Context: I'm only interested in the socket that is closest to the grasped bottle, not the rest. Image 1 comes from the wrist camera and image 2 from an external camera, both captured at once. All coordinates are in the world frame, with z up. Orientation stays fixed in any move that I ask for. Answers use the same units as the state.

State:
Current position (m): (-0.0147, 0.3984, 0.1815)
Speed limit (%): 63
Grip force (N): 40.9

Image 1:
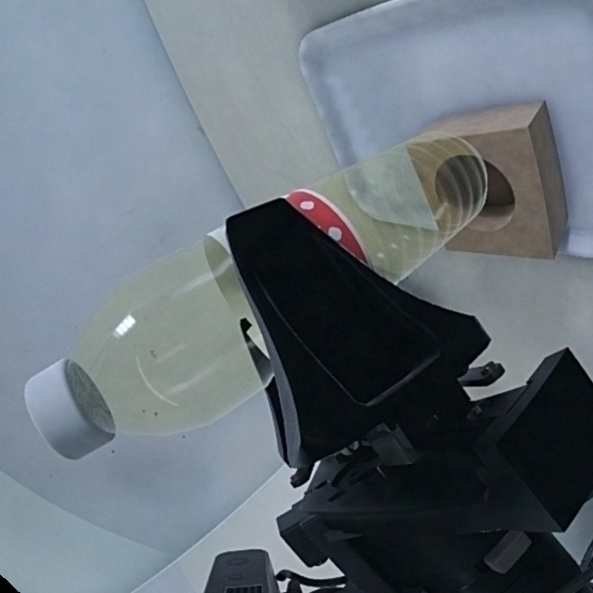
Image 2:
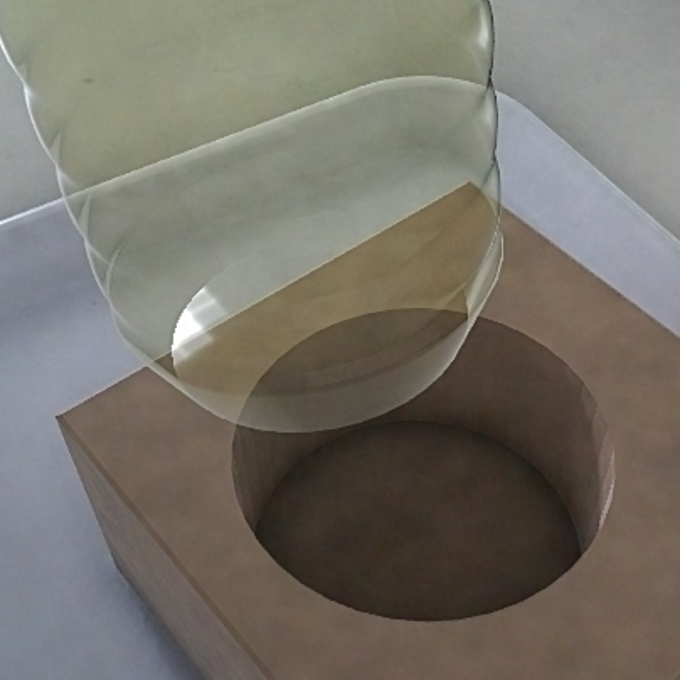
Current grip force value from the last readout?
40.9 N
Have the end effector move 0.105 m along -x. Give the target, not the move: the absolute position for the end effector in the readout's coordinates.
(-0.1197, 0.3984, 0.1815)
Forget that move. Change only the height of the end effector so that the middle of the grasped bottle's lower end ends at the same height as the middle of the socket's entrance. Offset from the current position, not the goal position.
(0.0000, 0.0000, -0.0099)
